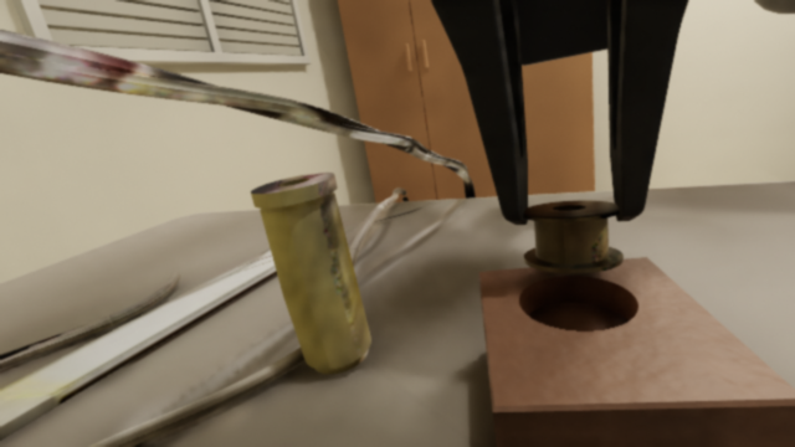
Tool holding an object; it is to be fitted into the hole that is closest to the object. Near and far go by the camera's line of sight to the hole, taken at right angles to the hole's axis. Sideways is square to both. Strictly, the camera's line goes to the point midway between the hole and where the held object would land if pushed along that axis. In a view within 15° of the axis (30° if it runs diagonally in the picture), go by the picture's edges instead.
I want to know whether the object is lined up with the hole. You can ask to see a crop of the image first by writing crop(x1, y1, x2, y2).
crop(470, 160, 690, 380)
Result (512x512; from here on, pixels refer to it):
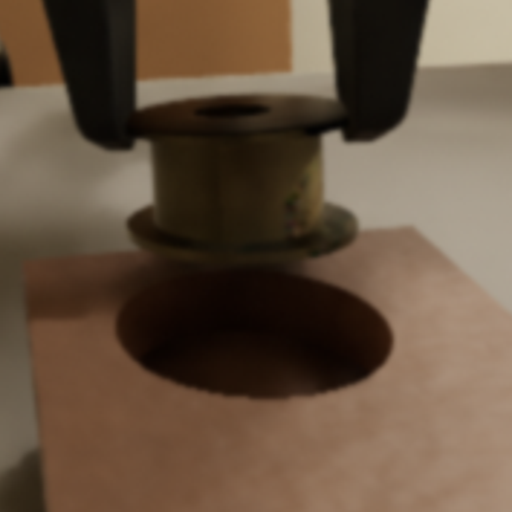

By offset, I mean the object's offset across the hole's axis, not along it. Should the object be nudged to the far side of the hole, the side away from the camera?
No

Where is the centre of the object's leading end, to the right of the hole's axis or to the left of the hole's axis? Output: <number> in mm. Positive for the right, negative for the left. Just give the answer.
-0.4

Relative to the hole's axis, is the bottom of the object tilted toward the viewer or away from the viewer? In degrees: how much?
7° toward
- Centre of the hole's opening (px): [246, 326]
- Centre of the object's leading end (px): [237, 229]
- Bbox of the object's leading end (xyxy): [127, 202, 358, 264]
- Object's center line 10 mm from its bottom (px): [232, 128]
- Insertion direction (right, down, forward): [0.17, 0.94, 0.29]
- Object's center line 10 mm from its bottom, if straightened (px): [233, 132]
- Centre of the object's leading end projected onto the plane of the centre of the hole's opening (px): [239, 279]
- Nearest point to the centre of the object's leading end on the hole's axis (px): [244, 272]
